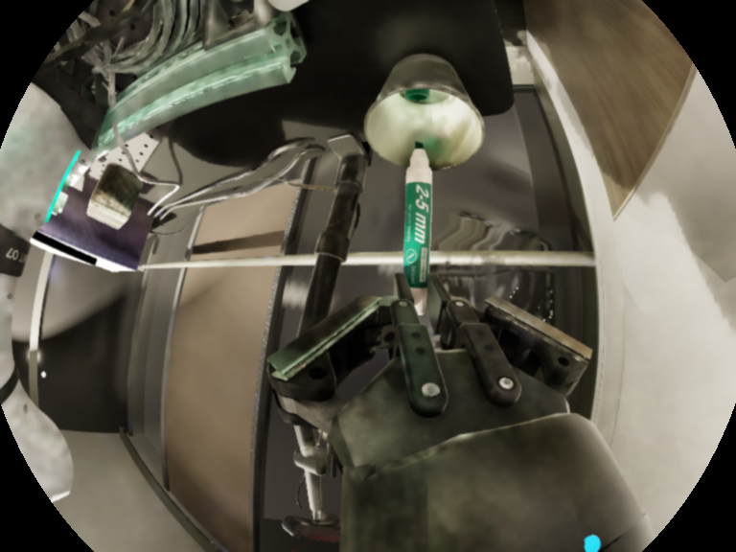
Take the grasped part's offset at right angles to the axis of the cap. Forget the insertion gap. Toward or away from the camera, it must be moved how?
Toward the camera
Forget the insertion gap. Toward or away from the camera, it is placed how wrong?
Too far away from the camera
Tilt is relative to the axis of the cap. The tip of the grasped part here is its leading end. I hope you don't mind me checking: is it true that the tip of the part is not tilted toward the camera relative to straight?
Yes
